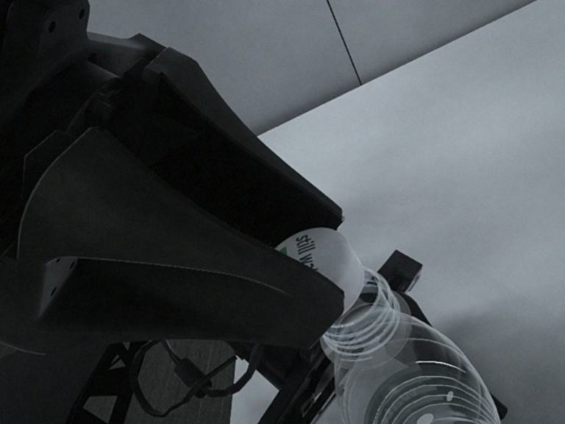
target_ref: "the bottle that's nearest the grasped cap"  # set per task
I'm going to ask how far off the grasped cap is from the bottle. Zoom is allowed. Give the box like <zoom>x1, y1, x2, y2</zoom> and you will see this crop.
<zoom>230, 224, 430, 424</zoom>
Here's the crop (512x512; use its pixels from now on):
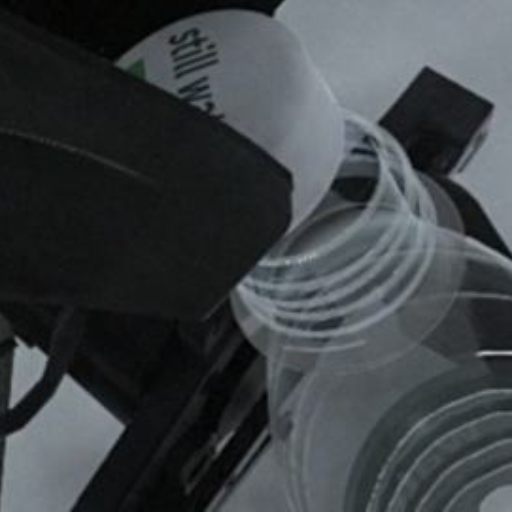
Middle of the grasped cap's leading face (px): (225, 161)
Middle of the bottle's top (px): (292, 177)
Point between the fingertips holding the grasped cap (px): (238, 117)
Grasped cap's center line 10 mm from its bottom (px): (190, 109)
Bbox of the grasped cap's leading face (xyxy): [115, 67, 345, 270]
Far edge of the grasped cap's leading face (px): (184, 94)
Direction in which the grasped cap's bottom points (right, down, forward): [0.47, 0.72, 0.52]
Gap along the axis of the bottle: 4 mm
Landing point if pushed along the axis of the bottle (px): (239, 182)
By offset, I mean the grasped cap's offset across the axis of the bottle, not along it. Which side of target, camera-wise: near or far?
Far.
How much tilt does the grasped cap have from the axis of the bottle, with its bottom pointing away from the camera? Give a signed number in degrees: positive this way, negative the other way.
-1
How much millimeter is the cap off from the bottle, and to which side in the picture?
6 mm to the left
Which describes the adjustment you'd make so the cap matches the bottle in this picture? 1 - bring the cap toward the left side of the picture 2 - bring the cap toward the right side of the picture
2
